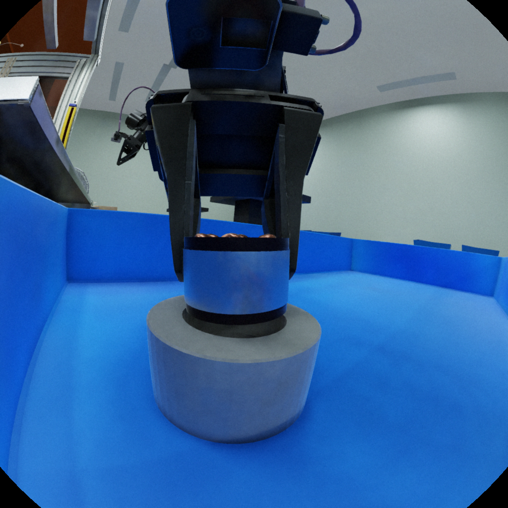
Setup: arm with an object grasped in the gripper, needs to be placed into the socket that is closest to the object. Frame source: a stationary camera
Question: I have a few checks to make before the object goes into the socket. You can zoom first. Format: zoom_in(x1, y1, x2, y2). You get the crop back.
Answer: zoom_in(150, 200, 370, 420)
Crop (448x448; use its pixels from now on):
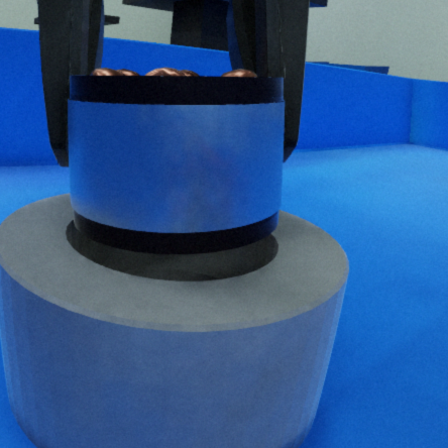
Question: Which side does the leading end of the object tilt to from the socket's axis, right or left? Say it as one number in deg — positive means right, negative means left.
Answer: +4
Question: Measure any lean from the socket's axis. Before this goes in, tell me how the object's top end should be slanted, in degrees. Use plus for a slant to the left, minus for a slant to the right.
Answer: -4°
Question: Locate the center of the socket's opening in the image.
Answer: (172, 234)
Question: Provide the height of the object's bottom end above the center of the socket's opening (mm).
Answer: 3.2 mm
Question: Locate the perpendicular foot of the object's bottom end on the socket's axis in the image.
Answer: (173, 216)
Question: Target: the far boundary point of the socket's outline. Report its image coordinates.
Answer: (175, 204)
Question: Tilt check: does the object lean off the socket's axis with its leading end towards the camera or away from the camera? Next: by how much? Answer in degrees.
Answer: Towards, 1°
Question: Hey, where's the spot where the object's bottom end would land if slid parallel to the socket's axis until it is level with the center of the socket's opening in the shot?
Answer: (174, 234)
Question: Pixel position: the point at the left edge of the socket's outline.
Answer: (68, 223)
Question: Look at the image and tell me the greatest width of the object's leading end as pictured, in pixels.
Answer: 203 px
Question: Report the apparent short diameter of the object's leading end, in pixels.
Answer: 63 px
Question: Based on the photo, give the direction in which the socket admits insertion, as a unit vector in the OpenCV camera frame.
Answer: [-0.09, 0.99, 0.08]
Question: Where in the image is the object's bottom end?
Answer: (175, 216)
